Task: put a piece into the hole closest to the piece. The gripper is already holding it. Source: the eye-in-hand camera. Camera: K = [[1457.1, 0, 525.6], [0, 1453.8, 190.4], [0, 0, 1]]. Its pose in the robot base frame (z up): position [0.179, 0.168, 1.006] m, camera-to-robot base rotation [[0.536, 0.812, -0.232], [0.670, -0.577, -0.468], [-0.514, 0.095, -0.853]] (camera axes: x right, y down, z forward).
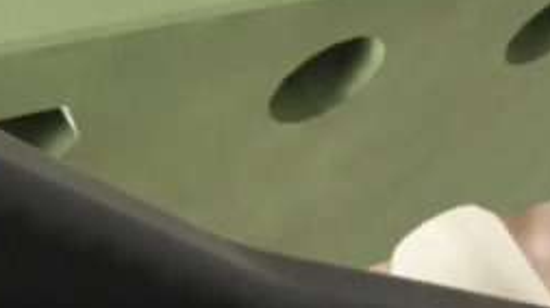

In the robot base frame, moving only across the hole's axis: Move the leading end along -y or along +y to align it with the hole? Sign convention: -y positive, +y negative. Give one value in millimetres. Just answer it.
-0.7
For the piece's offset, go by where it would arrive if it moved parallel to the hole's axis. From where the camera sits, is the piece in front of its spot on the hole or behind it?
behind
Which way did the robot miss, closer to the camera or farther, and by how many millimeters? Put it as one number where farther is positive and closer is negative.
+1.7 mm
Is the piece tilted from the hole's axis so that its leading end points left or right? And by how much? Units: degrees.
Right, 1 degree
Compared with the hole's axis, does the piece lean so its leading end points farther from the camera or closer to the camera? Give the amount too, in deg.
Closer, 2 degrees
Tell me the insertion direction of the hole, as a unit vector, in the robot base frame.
[-1.00, -0.03, 0.00]
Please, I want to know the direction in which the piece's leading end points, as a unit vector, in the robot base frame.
[-1.00, 0.00, 0.01]
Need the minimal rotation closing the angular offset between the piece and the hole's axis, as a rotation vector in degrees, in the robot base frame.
[0, -1, 2]
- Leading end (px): (431, 228)
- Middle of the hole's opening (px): (327, 81)
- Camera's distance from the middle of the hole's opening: 9.9 cm
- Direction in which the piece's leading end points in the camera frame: [-0.54, -0.81, 0.22]
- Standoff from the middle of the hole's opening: 12.0 mm
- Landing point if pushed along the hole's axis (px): (336, 86)
